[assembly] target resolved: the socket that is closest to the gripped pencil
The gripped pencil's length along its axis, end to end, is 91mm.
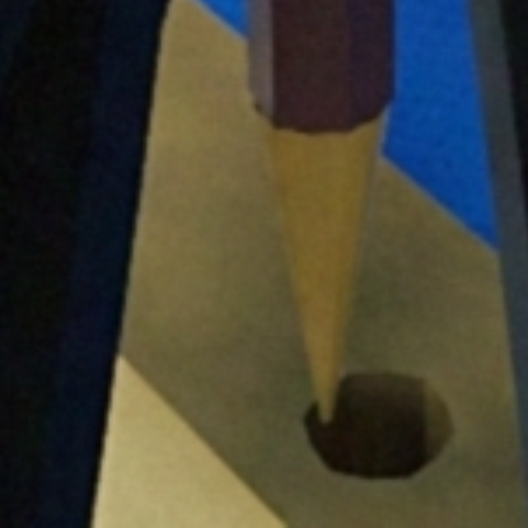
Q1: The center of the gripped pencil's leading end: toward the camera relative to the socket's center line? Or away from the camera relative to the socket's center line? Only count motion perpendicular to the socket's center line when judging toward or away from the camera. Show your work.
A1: Leading end at [326, 418], socket at [378, 424]
Gap along the axis ≈ 2.9 mm
Pushed straight in, it lands at [327, 458]
Its miss has a component of 32.3 px toward the camera
Scale that way ≈ 14.26 px/mm
Offset = 32.3 / 14.26 = 2.3 mm
So: Toward

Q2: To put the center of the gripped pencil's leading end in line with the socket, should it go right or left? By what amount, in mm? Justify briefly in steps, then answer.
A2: Leading end at [326, 418], socket at [378, 424]
Gap along the axis ≈ 2.9 mm
Pushed straight in, it lands at [327, 458]
Its miss has a component of 51.9 px left
Scale that way ≈ 19.06 px/mm
Offset = 51.9 / 19.06 = 2.7 mm
So: Right, 2.7 mm

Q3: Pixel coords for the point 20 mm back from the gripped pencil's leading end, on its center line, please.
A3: [321, 94]

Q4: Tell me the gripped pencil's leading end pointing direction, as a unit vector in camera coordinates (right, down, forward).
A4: [-0.01, 0.90, 0.43]

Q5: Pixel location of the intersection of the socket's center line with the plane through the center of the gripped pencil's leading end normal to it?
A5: [378, 384]
